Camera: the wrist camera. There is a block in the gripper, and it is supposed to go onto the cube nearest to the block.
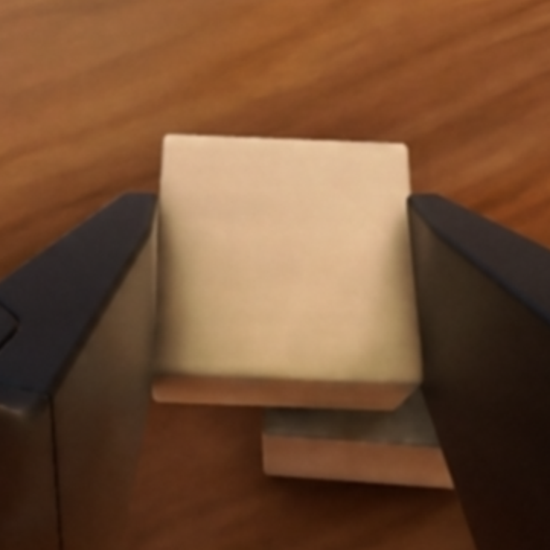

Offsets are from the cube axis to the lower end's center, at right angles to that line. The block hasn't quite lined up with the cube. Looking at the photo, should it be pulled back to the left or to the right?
It should be pulled back to the right.
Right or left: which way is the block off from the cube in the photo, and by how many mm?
Left, 13.9 mm
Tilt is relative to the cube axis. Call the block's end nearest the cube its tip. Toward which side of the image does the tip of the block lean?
Left
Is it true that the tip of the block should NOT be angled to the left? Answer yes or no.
yes
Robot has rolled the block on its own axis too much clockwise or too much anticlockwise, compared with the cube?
anticlockwise
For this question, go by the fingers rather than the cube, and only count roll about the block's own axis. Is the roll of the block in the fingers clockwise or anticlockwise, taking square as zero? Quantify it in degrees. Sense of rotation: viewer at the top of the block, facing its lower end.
2° clockwise
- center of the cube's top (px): (383, 324)
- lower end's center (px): (274, 292)
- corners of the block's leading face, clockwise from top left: (165, 184), (384, 193), (395, 412), (152, 402)
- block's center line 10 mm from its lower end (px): (281, 266)
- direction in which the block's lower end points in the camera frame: [-0.01, 0.45, 0.89]
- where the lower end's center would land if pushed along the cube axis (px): (274, 296)
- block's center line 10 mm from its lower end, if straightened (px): (276, 264)
